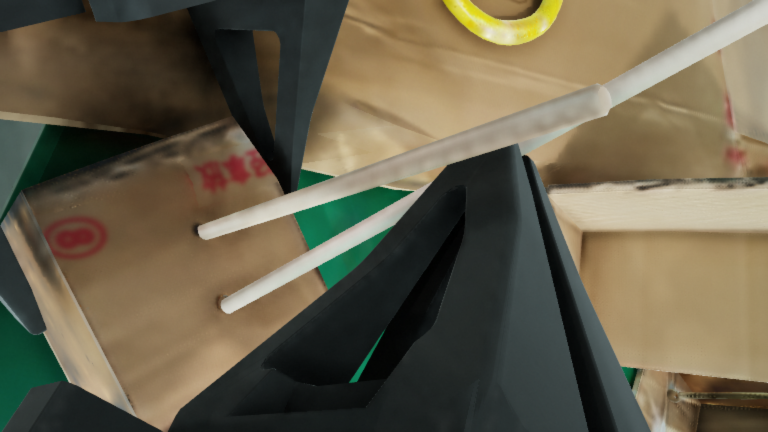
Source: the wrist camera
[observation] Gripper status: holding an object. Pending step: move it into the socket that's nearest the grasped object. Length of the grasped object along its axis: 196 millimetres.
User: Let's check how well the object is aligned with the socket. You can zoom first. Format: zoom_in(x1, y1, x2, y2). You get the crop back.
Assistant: zoom_in(160, 220, 290, 350)
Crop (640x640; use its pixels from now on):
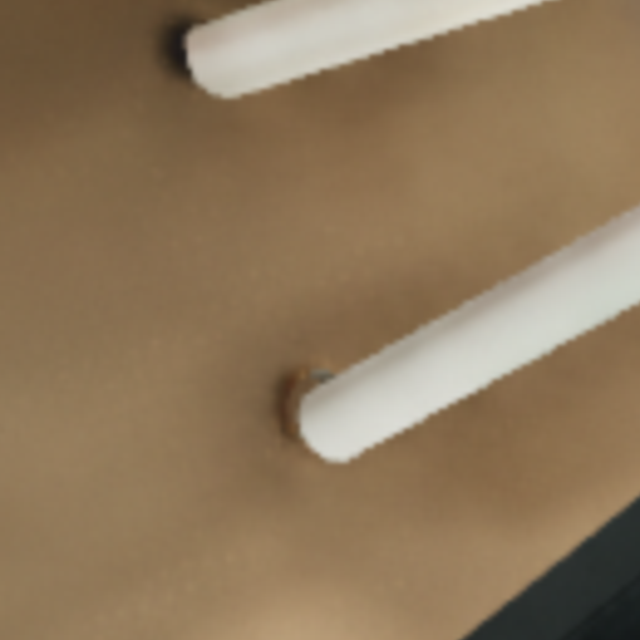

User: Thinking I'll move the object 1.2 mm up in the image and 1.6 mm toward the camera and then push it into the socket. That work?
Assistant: No. That move goes the wrong way. Tilt the object's rear end 15 degrees down in the image and 15 degrees toward the camera, pivoting on its leading end. Shift the object 1.2 mm up in the image and 1.6 mm away from the camera. Then slide it straight in.

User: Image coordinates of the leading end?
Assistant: [325, 427]

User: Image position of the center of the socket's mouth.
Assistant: [321, 407]

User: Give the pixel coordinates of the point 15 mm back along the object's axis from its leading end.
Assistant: [476, 343]

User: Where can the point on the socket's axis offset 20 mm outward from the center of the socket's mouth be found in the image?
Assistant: [459, 393]

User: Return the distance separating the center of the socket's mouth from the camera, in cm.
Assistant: 19.7 cm

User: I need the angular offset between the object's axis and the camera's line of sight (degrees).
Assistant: 40 degrees

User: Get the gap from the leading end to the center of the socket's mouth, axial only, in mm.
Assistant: 4.3 mm

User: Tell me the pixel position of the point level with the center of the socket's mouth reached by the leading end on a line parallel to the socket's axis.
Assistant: [297, 429]

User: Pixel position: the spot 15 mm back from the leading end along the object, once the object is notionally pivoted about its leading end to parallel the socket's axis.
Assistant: [428, 418]
